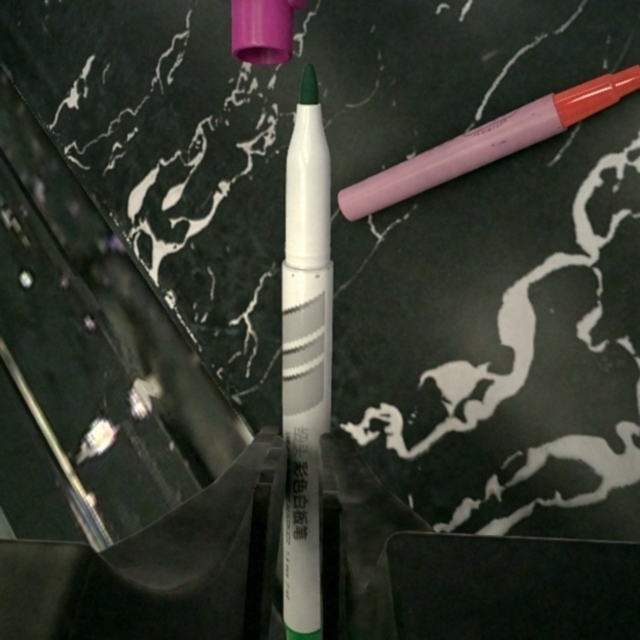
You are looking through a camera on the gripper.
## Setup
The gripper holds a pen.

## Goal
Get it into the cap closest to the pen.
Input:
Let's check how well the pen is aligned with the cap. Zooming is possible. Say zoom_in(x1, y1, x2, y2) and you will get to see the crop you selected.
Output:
zoom_in(170, 0, 420, 250)
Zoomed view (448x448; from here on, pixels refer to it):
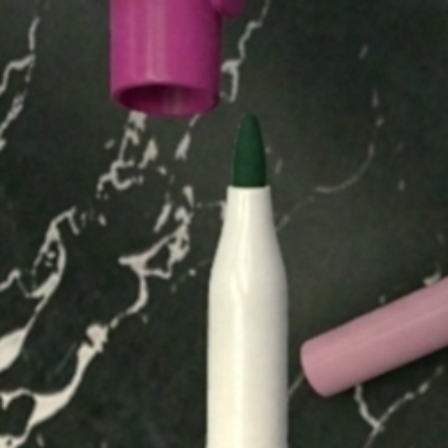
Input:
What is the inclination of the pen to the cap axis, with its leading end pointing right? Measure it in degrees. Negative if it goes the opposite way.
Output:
-1
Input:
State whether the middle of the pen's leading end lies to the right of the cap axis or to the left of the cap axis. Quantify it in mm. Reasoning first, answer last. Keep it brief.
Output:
Leading end at (249, 112), cap at (165, 100)
Gap along the axis ≈ 2.1 mm
Pushed straight in, it lands at (250, 89)
Its miss has a component of 84.1 px right
Scale that way ≈ 10.26 px/mm
Offset = 84.1 / 10.26 = 8.2 mm
Final answer: 8.2 mm right
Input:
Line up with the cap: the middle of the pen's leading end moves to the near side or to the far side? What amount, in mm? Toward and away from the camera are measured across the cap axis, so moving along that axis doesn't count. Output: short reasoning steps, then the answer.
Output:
Leading end at (249, 112), cap at (165, 100)
Gap along the axis ≈ 2.1 mm
Pushed straight in, it lands at (250, 89)
Its miss has a component of 13.6 px to the near side
Scale that way ≈ 3.33 px/mm
Offset = 13.6 / 3.33 = 4.1 mm
Final answer: 4.1 mm to the far side
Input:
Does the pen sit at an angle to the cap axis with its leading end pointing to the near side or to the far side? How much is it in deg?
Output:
19° to the near side
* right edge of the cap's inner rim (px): (212, 102)
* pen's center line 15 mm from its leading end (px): (248, 271)
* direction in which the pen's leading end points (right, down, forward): [0.01, -0.92, -0.39]
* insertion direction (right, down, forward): [0.02, -1.00, -0.07]
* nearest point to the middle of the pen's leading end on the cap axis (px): (165, 122)
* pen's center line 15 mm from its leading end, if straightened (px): (246, 270)
